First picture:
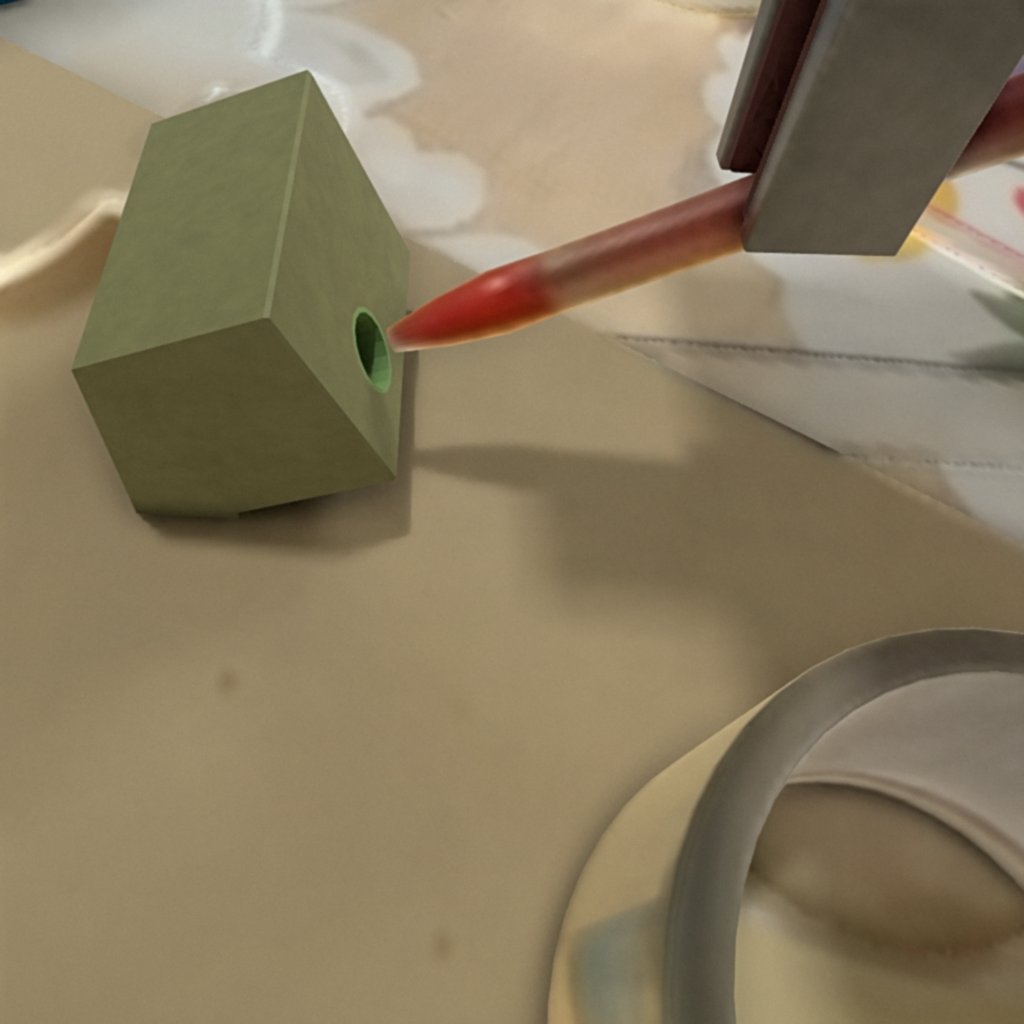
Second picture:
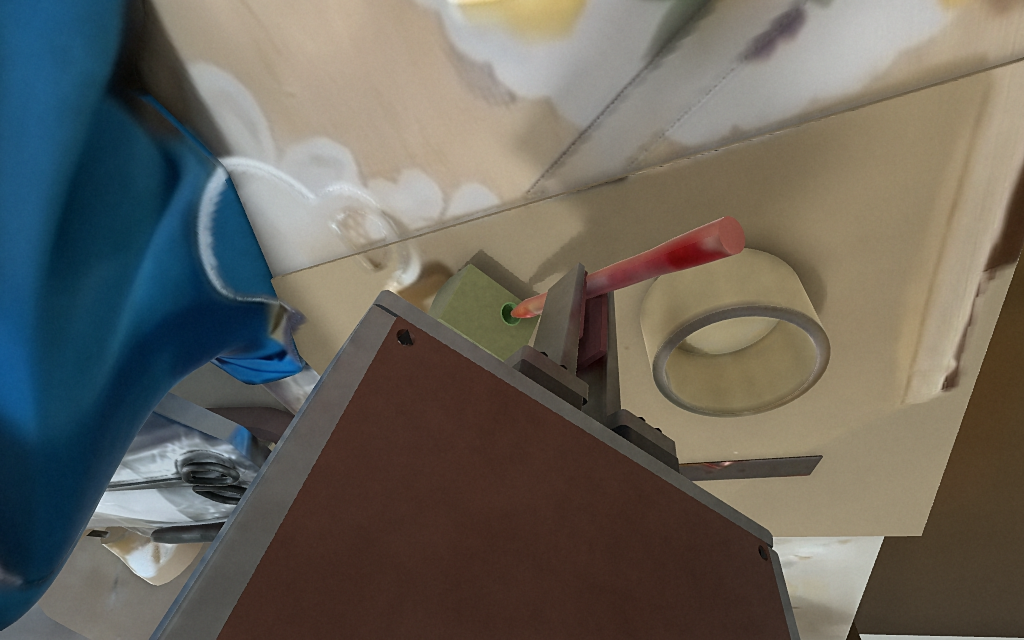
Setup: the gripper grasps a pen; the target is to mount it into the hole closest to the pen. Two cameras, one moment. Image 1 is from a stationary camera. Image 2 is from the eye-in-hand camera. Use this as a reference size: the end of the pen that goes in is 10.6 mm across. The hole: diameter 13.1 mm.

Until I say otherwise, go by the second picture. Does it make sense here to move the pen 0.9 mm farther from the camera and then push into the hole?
No. Tilt the pen's rear end 5 degrees farther from the camera, pivoting on its leading end. Then make that move, and push it straight in.
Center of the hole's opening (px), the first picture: [372, 350]
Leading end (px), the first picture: [392, 340]
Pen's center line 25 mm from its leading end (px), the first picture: [528, 291]
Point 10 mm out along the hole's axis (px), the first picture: [426, 336]
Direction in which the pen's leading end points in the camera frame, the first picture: [-0.92, 0.25, 0.31]
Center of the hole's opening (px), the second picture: [511, 313]
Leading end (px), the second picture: [513, 313]
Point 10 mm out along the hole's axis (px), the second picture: [519, 310]
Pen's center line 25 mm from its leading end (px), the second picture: [533, 306]
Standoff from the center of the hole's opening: 4.3 mm
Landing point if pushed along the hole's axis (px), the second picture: [510, 315]
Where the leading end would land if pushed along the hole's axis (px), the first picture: [370, 345]
